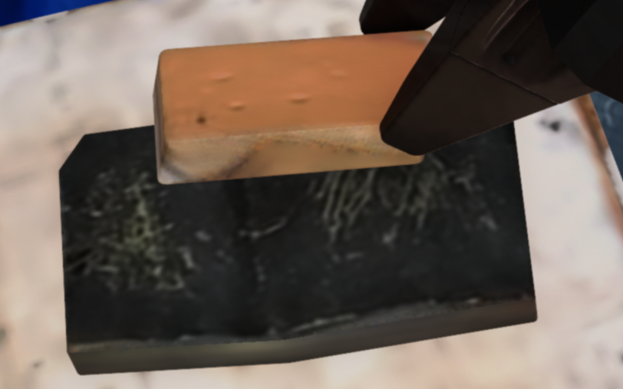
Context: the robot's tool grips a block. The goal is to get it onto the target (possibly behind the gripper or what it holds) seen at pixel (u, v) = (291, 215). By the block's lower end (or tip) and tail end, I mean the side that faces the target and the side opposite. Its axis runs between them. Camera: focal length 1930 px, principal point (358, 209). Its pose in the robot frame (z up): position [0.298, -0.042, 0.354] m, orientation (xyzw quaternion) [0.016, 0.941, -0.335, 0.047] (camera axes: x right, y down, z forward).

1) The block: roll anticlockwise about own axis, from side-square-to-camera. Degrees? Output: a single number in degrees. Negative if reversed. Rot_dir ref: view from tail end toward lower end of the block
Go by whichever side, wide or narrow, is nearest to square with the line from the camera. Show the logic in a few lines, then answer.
Across its lower end, its midline runs from (155, 139) to (430, 116)
Square to the camera, that would run from (155, 135) to (430, 120)
So it's rolled about 3° anticlockwise
Answer: +3
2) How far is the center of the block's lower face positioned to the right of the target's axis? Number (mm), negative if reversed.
+4.2
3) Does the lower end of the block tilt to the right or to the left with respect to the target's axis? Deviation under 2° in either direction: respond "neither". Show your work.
Lower end at (293, 127)
10 mm back along its center line: (291, 92)
If it were straight, that would be at (287, 98)
The difference has a component of 4.8 px to the right
At about 4.5 px/mm, that's 4.8 / 4.5 = 1.1 mm
Its tail end leans asin(1.1 / 10) = 6° that way, so its lower end points to the left
Answer: left
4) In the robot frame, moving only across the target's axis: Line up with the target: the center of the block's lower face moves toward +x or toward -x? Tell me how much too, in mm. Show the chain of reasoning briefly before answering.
Move to the right ≈ -4.2 mm, along [-0.99, -0.17, 0.00]
Move away from the viewer ≈ -8.6 mm, along [0.17, -0.99, 0.00]
x: -4.2 × -0.99 + -8.6 × 0.17 = 2.7 mm
Answer: +x, 2.7 mm
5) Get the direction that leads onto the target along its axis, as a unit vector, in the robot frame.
[0.00, 0.00, -1.00]
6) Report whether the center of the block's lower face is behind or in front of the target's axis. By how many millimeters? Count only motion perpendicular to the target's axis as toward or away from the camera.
behind, 8.6 mm
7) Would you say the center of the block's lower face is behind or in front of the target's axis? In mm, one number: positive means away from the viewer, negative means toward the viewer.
+8.6
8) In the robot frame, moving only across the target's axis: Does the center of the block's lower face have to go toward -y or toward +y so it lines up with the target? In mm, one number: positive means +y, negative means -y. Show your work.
Move to the right ≈ -4.2 mm, along [-0.99, -0.17, 0.00]
Move away from the viewer ≈ -8.6 mm, along [0.17, -0.99, 0.00]
y: -4.2 × -0.17 + -8.6 × -0.99 = 9.2 mm
Answer: +9.2
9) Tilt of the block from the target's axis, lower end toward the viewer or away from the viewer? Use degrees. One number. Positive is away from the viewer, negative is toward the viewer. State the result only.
-10
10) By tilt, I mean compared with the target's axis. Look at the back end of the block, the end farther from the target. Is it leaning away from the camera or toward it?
Away
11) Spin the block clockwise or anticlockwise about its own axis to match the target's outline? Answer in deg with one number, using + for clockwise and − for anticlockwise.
+1
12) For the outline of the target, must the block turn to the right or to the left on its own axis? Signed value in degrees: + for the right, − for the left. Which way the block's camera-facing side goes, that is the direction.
-1
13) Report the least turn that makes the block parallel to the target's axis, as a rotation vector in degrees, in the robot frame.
[-11, 4, 0]
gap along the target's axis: 19.7 mm
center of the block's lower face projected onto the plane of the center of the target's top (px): (304, 183)
